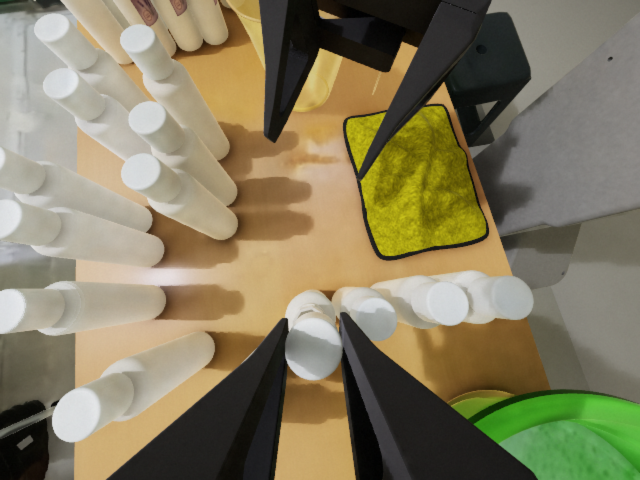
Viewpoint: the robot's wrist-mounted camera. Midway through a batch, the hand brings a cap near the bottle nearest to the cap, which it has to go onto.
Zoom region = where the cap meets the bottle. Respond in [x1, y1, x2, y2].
[250, 280, 350, 380]
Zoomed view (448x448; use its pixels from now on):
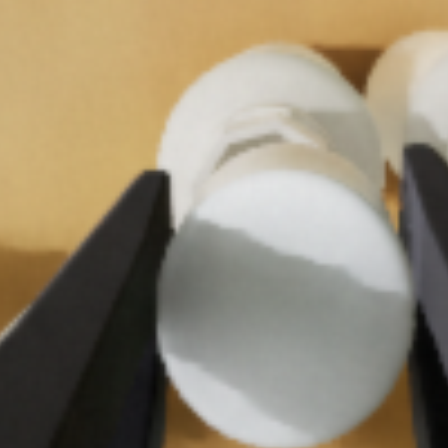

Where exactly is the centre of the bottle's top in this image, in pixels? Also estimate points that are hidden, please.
[266, 198]

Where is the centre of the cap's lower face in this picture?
[288, 256]

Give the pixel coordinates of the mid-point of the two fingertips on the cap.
[286, 202]

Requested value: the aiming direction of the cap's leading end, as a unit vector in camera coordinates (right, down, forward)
[-0.01, 0.20, 0.98]

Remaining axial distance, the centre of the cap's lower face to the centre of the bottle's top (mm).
Unclear when looking along the axis: probably 8 to 24 mm. A look from the side would settle it.

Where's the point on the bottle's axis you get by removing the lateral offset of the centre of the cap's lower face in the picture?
[262, 222]

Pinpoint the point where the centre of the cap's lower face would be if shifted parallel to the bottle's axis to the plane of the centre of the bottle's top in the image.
[288, 227]

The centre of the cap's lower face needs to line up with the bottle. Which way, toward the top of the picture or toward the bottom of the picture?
Up

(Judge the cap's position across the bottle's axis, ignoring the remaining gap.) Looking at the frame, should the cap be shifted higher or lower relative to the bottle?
Higher

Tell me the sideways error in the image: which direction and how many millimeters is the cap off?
Right, 3.0 mm

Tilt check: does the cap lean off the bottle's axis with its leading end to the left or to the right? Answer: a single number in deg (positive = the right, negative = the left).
0

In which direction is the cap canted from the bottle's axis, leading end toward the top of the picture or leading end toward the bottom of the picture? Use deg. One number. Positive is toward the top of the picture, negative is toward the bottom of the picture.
0

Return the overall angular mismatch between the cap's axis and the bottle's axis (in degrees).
0
